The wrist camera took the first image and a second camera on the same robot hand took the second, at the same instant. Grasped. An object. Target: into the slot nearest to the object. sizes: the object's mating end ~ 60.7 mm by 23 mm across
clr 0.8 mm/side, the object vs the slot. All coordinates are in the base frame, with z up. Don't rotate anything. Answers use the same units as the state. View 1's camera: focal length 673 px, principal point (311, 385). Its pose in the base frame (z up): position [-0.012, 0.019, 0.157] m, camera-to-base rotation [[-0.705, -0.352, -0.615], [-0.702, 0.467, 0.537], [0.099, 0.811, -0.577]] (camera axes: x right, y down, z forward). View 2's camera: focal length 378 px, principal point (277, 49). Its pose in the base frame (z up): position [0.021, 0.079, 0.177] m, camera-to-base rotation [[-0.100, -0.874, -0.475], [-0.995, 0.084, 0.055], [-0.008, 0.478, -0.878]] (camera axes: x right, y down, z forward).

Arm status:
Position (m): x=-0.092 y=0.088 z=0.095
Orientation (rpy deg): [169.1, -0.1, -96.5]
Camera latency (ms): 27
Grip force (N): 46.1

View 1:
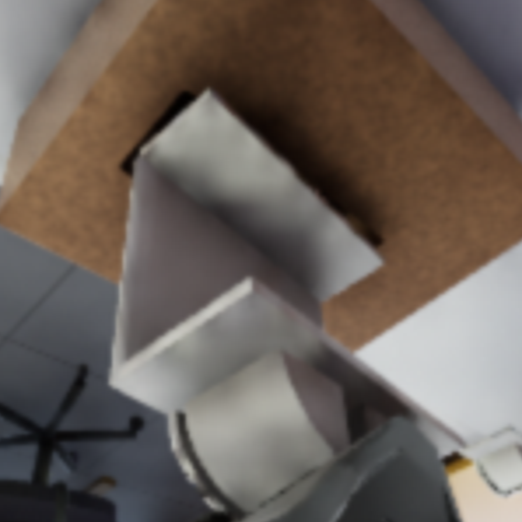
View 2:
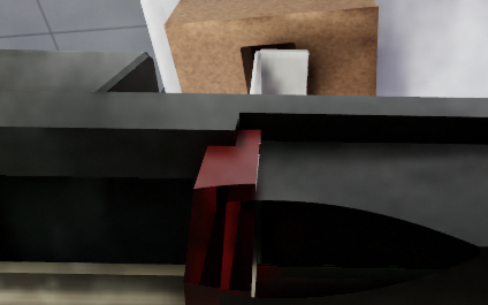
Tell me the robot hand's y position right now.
0.088 m
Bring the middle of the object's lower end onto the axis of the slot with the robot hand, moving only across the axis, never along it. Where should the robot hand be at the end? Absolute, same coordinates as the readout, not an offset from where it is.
x=-0.092 y=0.091 z=0.095
